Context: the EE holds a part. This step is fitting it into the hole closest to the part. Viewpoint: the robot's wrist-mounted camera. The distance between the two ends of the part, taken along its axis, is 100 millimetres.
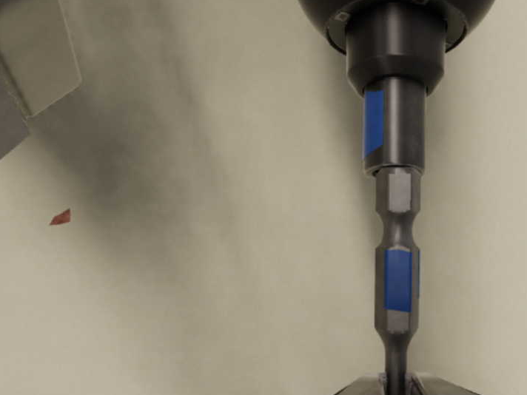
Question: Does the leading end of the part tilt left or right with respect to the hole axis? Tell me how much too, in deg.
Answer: 0°
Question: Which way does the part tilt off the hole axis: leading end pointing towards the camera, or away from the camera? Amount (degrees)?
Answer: 11° towards
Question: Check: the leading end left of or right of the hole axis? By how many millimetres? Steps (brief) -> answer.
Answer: Leading end at (398, 168), hole at (394, 173)
Gap along the axis ≈ 0.5 mm
Pushed straight in, it lands at (398, 165)
Its miss has a component of 3.9 px right
Scale that way ≈ 6.2 px/mm
Offset = 3.9 / 6.2 = 0.6 mm
=> 0.6 mm right
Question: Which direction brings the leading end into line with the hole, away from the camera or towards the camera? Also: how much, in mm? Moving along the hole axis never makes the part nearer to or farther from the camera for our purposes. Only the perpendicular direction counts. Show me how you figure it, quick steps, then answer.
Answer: Leading end at (398, 168), hole at (394, 173)
Gap along the axis ≈ 0.5 mm
Pushed straight in, it lands at (398, 165)
Its miss has a component of 8.4 px towards the camera
Scale that way ≈ 1.75 px/mm
Offset = 8.4 / 1.75 = 4.8 mm
=> 4.8 mm away
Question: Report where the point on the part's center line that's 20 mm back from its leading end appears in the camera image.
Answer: (396, 294)
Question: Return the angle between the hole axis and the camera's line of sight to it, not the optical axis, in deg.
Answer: 74
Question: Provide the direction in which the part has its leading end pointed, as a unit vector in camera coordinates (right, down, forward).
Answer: [0.00, -1.00, -0.08]
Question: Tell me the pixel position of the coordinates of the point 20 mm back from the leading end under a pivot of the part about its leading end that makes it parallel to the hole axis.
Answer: (397, 294)
